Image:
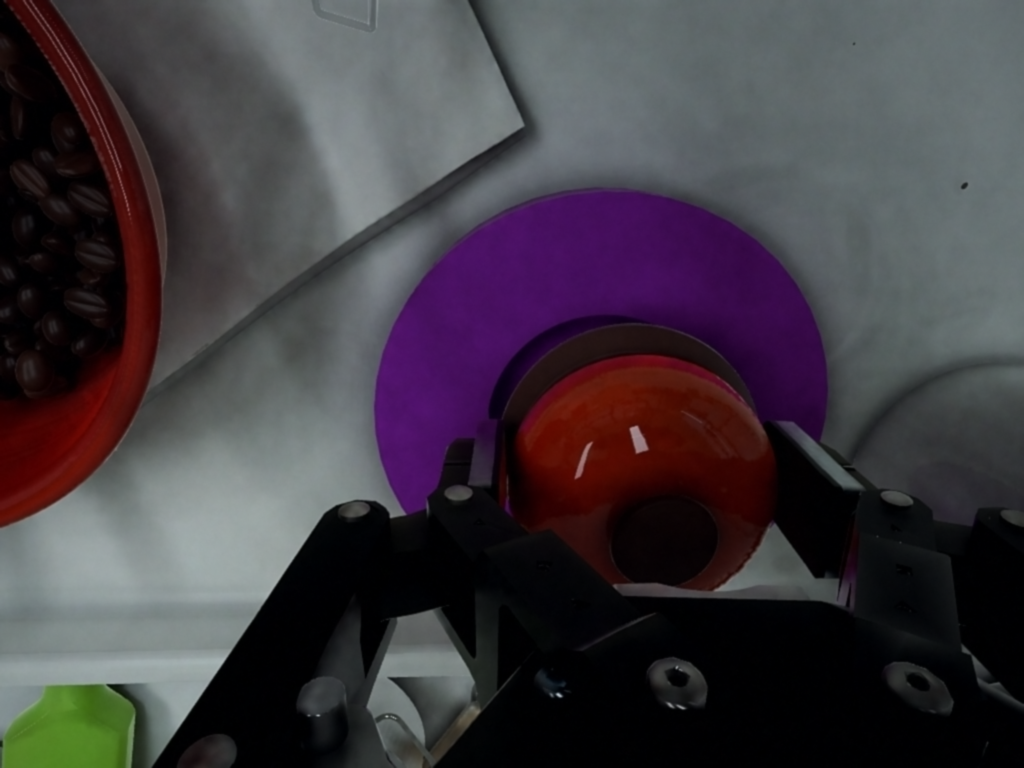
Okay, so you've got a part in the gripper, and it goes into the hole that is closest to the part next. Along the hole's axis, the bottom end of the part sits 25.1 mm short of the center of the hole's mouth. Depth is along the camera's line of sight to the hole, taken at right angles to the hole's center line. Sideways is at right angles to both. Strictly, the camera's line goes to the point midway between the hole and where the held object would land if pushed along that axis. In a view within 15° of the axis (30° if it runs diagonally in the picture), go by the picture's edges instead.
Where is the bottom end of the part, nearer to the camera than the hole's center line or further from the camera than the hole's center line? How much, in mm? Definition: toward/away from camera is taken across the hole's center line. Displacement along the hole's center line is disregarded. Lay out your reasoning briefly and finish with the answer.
Leading end at [624, 448], hole at [599, 427]
Gap along the axis ≈ 25.1 mm
Pushed straight in, it lands at [610, 411]
Its miss has a component of 11.2 px nearer to the camera
Scale that way ≈ 2.87 px/mm
Offset = 11.2 / 2.87 = 3.9 mm
=> 3.9 mm nearer
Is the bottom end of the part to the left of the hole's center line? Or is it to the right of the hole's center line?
Right
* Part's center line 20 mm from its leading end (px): [639, 485]
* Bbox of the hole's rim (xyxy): [487, 315, 715, 524]
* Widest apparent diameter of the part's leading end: 258 px
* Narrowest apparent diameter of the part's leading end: 231 px
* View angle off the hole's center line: 27°
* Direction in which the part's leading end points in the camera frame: [-0.01, -0.35, 0.94]
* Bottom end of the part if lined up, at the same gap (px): [612, 465]
